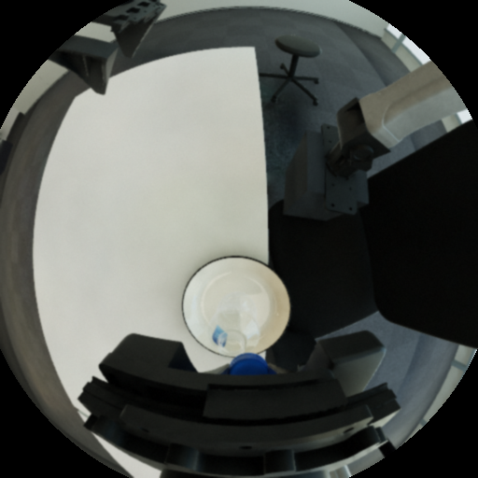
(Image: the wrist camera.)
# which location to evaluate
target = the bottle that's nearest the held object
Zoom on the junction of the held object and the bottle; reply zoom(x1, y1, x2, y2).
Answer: zoom(180, 330, 280, 430)
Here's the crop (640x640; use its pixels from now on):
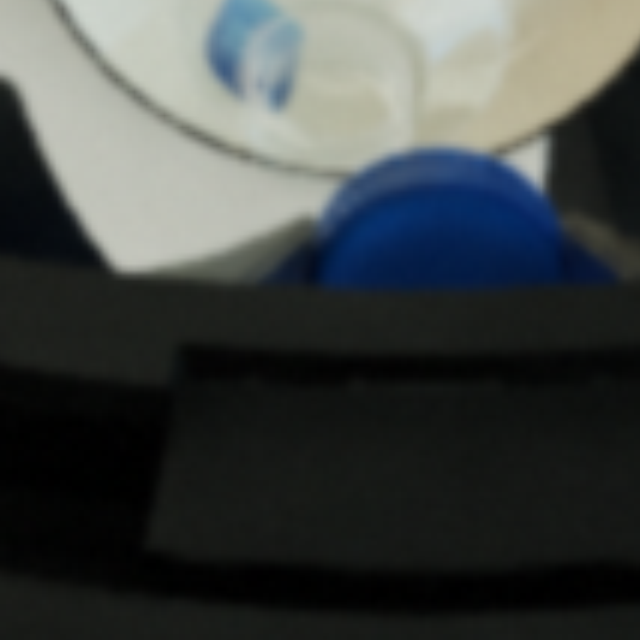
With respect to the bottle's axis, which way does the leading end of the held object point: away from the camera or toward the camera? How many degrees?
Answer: 15 degrees away
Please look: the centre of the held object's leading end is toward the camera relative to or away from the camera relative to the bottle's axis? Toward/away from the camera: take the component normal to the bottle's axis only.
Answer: Toward
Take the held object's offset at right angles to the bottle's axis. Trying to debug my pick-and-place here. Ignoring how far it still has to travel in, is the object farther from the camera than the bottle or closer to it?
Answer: Closer
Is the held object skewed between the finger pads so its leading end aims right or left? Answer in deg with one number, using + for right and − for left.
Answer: 0
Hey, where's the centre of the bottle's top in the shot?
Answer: (325, 130)
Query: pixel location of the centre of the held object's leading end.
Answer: (437, 255)
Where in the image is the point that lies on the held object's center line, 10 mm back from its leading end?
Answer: (438, 283)
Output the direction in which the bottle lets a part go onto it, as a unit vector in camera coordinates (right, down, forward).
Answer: [0.04, 0.06, 1.00]
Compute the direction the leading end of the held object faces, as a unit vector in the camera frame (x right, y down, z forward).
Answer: [0.04, 0.33, 0.94]
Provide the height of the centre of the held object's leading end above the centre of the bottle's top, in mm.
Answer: 35.2
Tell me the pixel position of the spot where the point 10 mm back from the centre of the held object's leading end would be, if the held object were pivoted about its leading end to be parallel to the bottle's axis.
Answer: (438, 300)
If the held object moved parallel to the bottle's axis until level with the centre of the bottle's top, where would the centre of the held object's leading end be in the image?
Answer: (435, 124)
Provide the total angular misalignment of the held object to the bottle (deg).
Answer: 15
